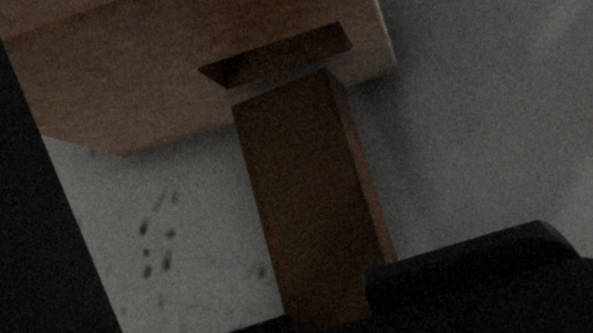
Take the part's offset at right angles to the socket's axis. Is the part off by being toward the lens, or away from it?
Away from the lens, 14.1 mm.
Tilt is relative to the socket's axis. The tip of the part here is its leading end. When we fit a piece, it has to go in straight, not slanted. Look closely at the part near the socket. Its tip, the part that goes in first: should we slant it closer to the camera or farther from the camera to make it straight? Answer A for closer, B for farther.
A
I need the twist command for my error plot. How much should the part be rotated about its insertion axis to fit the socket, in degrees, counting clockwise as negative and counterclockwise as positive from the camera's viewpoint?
-7°
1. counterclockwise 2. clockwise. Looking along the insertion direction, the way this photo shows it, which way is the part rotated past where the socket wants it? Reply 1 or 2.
1
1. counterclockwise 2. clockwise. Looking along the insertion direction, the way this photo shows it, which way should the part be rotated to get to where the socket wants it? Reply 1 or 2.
2
